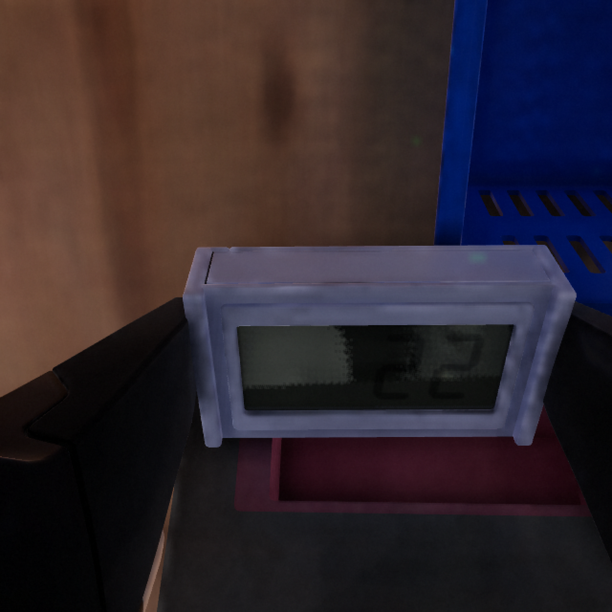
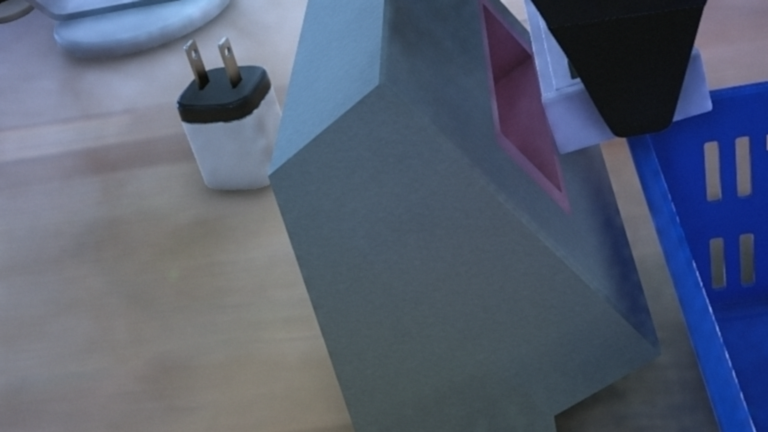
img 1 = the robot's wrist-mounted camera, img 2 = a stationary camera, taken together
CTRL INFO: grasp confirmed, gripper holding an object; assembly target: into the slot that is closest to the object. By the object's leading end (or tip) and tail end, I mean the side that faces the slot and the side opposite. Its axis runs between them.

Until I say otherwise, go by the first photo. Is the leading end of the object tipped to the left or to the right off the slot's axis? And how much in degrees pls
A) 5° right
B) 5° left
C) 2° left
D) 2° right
A
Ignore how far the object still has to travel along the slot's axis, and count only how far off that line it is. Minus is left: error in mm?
-14.7 mm
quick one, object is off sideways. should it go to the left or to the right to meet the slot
to the right
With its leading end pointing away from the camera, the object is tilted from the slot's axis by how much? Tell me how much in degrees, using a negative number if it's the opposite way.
-21
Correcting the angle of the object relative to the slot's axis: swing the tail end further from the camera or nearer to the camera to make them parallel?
Nearer
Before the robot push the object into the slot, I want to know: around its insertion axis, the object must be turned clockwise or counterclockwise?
Clockwise
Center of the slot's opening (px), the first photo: (439, 449)
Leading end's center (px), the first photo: (365, 417)
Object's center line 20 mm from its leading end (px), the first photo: (370, 334)
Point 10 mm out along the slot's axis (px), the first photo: (447, 429)
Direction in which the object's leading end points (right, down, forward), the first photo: [0.01, 0.81, 0.58]
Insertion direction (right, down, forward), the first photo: [0.04, 0.54, 0.84]
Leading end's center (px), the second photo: (538, 63)
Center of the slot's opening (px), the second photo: (518, 88)
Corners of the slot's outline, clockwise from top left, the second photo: (482, 1), (531, 55), (562, 194), (500, 132)
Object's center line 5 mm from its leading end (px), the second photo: (558, 56)
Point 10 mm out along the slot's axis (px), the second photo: (553, 61)
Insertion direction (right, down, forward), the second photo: [-0.73, 0.54, 0.42]
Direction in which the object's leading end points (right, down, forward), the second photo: [-0.93, 0.27, 0.25]
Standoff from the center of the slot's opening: 0.0040 m
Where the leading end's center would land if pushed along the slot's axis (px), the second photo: (524, 73)
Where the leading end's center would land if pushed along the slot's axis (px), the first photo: (364, 425)
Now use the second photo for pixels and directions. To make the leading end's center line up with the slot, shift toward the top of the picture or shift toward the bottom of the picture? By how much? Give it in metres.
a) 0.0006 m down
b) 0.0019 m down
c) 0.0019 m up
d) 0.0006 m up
b
